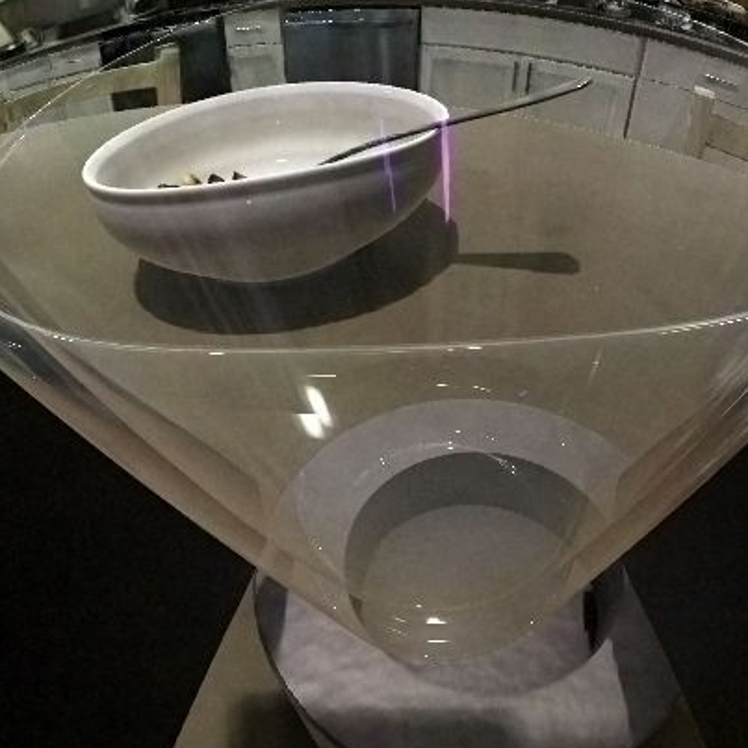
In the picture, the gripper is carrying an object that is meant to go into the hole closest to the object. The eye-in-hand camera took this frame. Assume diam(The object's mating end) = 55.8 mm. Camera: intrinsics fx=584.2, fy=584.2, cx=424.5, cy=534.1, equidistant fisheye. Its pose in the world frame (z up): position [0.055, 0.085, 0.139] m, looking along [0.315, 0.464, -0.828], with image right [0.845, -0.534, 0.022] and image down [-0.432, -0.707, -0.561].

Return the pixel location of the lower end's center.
[440, 532]
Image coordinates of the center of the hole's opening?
[487, 558]
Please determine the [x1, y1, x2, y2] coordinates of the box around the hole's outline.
[344, 452, 624, 693]
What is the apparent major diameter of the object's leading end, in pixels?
265
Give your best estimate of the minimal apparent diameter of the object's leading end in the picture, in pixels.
236
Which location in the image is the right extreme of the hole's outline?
[624, 577]
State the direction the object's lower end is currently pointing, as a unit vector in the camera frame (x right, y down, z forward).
[0.04, 0.45, 0.89]
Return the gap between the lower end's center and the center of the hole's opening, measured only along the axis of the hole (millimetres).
9
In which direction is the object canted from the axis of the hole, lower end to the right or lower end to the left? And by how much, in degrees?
2.6° right
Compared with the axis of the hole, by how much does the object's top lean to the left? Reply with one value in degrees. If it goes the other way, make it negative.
+2.6
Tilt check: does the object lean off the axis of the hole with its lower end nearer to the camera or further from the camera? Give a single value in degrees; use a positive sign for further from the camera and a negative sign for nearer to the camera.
+7.6
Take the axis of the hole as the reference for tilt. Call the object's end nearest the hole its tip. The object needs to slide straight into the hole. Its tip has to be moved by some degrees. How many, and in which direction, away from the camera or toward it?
7.6 degrees, toward the camera.
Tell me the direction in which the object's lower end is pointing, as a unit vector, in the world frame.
[0.12, 0.07, -0.99]
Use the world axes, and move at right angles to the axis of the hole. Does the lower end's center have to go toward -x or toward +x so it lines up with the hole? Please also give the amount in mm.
8 mm +x
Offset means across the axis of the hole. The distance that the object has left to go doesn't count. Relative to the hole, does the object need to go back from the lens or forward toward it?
Back from the lens, 2 mm.
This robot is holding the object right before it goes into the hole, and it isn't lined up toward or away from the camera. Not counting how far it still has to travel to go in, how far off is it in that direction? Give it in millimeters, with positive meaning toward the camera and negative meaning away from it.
+2 mm
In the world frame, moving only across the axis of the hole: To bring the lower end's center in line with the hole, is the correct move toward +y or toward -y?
-y
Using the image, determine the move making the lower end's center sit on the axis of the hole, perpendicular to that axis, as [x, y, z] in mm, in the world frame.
[8.3, -5.1, 0.0]
